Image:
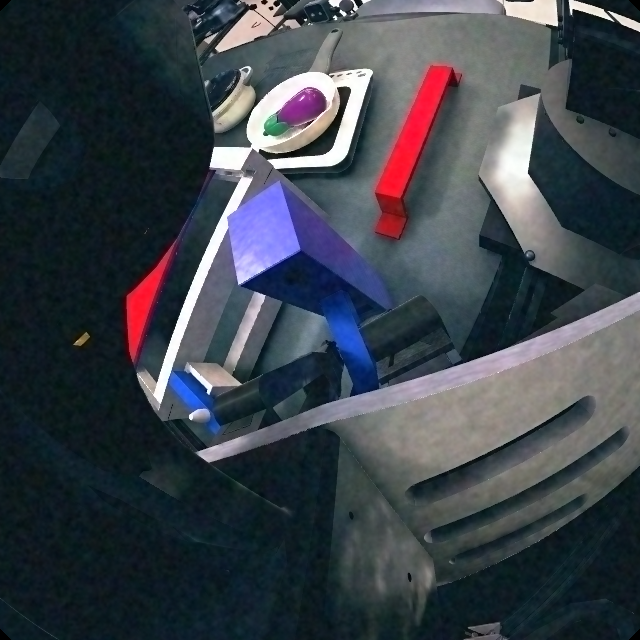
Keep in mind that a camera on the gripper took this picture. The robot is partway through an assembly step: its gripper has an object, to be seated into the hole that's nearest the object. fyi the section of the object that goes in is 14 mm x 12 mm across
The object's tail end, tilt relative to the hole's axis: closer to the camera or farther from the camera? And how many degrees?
farther, 9 degrees
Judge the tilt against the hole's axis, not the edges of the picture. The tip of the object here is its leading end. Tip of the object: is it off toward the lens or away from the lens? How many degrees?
Toward the lens, 9°
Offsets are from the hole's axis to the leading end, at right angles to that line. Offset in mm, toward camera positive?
10 mm
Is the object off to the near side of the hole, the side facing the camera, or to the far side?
near
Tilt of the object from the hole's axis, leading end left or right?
left
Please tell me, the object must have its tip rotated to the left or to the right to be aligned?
To the right.
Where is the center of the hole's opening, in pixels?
(334, 297)
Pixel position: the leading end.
(333, 296)
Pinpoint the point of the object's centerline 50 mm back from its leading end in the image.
(369, 382)
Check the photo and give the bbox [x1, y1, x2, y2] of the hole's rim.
[315, 288, 352, 306]
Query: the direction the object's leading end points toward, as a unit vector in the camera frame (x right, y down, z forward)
[-0.38, -0.91, 0.16]
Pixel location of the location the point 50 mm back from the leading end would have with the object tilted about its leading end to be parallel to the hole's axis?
(362, 385)
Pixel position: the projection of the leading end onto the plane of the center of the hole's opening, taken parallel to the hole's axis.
(331, 291)
